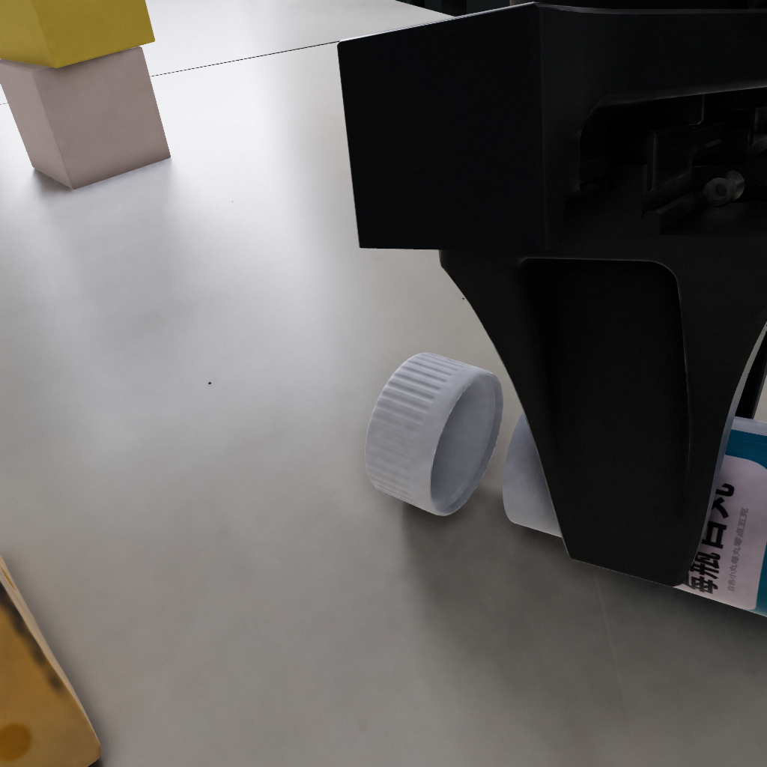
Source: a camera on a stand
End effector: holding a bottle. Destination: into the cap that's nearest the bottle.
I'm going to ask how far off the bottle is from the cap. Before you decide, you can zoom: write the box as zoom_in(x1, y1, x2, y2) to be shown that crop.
zoom_in(297, 260, 767, 730)
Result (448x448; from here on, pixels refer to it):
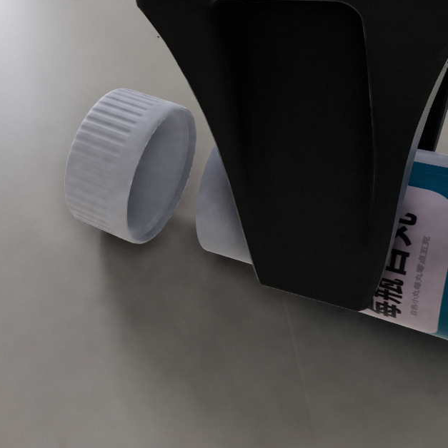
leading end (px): (223, 189)
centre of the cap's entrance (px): (163, 176)
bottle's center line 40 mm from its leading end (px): (399, 233)
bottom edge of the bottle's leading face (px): (208, 250)
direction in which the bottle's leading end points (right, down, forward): [-0.82, -0.18, 0.54]
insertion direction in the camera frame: [-0.82, -0.29, 0.50]
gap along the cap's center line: 13.3 mm
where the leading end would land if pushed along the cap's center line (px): (175, 171)
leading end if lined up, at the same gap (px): (213, 194)
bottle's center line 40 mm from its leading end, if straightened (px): (395, 251)
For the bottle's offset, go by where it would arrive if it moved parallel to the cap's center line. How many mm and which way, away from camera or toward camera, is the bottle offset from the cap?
6.6 mm away from the camera.
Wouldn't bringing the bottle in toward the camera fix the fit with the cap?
Yes
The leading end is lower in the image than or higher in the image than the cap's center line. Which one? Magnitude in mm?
higher, 2.1 mm
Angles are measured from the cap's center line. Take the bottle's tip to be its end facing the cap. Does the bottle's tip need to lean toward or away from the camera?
It needs to lean toward the camera.
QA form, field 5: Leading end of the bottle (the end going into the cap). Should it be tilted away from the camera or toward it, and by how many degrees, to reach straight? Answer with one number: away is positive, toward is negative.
-4°
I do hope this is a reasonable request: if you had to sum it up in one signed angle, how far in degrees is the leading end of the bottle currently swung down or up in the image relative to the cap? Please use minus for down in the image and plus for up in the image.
-6°
